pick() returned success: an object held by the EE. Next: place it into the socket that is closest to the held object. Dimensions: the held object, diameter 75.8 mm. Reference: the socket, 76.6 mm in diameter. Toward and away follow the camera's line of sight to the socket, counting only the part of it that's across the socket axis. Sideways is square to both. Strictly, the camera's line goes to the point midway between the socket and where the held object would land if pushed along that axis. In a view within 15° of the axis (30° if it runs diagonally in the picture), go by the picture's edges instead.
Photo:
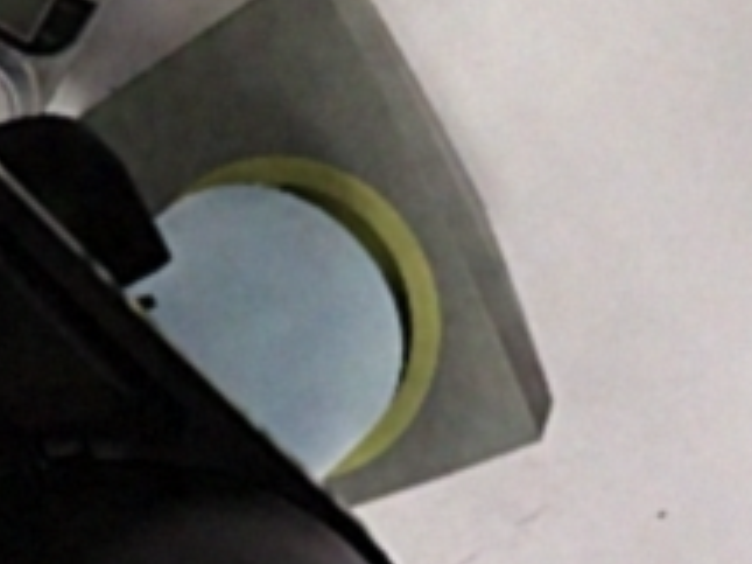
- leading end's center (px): (257, 329)
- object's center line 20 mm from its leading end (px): (218, 365)
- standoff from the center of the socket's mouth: 17.8 mm
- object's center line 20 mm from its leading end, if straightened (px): (221, 345)
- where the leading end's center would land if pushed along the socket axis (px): (285, 317)
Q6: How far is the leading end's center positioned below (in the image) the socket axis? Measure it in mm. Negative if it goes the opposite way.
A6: -0.4
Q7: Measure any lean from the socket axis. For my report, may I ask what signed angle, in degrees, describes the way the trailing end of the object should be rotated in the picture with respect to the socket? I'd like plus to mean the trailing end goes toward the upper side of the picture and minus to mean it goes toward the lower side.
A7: +11°
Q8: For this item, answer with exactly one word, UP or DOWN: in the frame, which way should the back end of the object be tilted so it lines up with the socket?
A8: UP
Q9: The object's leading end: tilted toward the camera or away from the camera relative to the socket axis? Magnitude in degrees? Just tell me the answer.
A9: toward, 9°
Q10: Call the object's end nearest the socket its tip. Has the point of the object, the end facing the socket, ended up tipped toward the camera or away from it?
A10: Toward the camera
